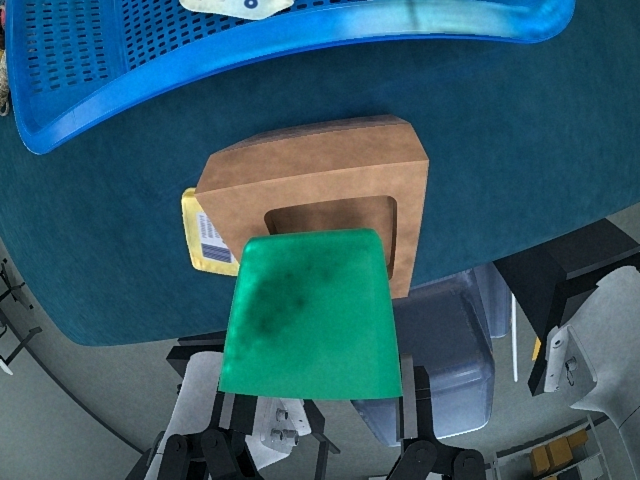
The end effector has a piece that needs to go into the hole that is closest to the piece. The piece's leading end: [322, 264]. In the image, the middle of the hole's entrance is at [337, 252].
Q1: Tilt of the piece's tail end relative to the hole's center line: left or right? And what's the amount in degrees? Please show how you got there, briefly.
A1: Leading end at [322, 264]
50 mm back along its center line: [321, 363]
If it were straight, that would be at [324, 360]
The difference has a component of 4.2 px left
At about 2.25 px/mm, that's 4.2 / 2.25 = 1.9 mm
Its tail end leans asin(1.9 / 50) = 2° that way, so its leading end points right
So: Left, 2°
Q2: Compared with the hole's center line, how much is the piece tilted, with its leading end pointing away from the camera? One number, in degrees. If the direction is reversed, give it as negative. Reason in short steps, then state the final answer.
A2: Leading end at [322, 264]
50 mm back along its center line: [321, 363]
If it were straight, that would be at [324, 360]
The difference has a component of 4.1 px away from the camera
At about 0.53 px/mm, that's 4.1 / 0.53 = 7.7 mm
Its tail end leans asin(7.7 / 50) = 9° that way, so its leading end points toward the camera
So: -9
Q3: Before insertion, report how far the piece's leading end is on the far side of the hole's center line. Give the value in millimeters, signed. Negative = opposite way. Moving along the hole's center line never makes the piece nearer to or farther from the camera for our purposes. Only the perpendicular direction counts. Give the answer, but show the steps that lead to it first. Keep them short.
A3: Leading end at [322, 264], hole at [337, 252]
Gap along the axis ≈ 6.7 mm
Pushed straight in, it lands at [322, 253]
Its miss has a component of 0.2 px away from the camera
Scale that way ≈ 1.1 px/mm
Offset = 0.2 / 1.1 = 0.2 mm
So: 0.2
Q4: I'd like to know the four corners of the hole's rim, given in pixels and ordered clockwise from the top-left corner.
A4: [258, 210], [398, 192], [392, 281], [297, 291]
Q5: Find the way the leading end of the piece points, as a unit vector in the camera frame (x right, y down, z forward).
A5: [0.01, -0.87, 0.49]
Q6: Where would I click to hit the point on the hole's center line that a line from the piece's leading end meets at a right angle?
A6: [338, 263]
